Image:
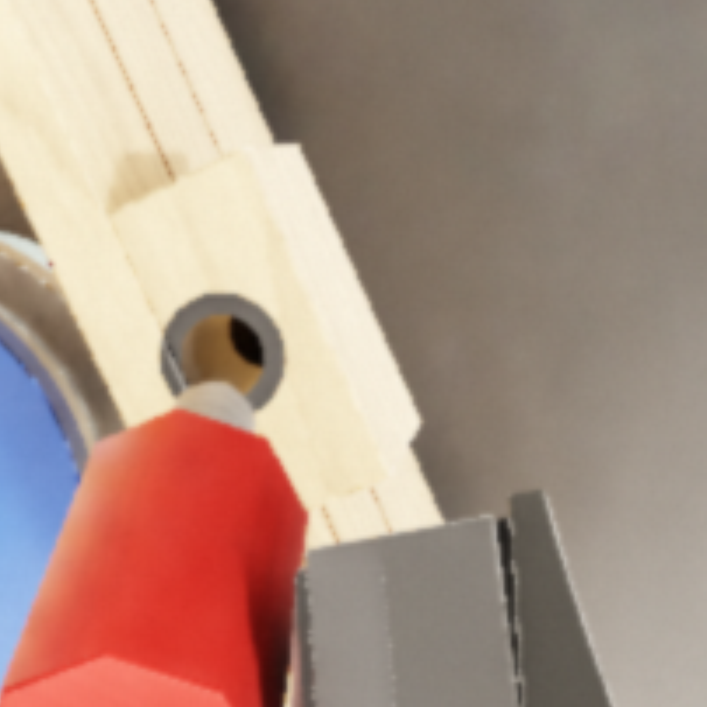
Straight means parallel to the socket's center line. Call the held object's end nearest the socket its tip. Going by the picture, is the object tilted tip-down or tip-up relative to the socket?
tip-up
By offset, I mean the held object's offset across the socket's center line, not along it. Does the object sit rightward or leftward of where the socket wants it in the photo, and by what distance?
Rightward, 4.4 mm
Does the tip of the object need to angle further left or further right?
Further right
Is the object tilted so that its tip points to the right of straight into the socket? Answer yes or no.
no
